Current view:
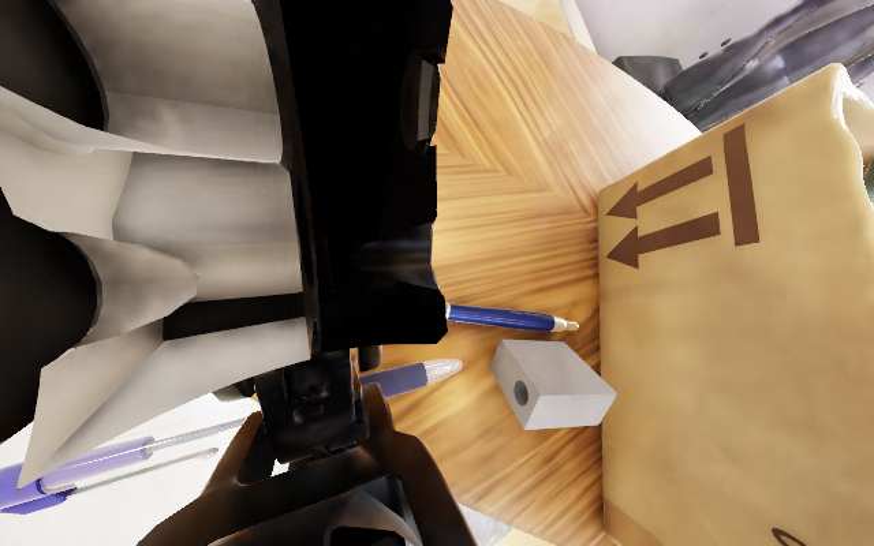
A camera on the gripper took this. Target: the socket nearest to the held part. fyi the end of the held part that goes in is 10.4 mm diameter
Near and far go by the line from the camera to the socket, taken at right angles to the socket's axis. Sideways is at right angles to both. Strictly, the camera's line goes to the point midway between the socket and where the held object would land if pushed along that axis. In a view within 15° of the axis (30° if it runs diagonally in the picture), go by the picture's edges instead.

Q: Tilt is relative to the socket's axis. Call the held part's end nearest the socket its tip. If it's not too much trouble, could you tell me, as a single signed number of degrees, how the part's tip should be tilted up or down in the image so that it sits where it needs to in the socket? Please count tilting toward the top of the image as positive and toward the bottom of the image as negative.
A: -13.5°
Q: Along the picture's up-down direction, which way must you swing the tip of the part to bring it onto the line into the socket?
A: Downward
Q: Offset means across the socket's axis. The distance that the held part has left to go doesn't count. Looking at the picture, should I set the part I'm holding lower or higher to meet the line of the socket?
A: lower
